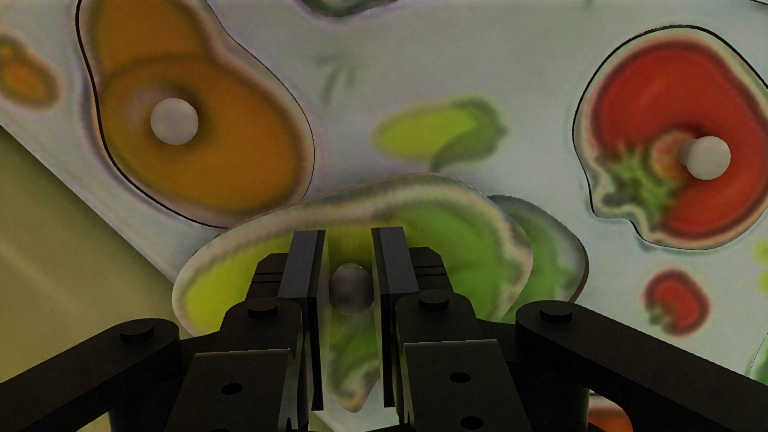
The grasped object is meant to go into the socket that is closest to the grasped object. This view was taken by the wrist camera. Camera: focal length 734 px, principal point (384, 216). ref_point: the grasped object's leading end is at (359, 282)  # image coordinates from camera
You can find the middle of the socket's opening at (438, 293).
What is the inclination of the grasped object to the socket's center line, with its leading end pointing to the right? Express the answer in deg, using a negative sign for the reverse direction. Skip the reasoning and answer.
-1
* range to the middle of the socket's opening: 19.7 cm
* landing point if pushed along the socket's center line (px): (356, 257)
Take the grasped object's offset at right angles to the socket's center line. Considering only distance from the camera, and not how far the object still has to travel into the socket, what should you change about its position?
Move it farther from the camera
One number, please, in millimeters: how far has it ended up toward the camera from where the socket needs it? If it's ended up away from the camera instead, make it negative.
+15 mm
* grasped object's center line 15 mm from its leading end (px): (361, 304)
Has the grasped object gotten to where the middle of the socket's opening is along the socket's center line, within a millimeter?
no
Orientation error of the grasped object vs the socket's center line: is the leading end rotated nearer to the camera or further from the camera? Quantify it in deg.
further, 1°
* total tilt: 1°
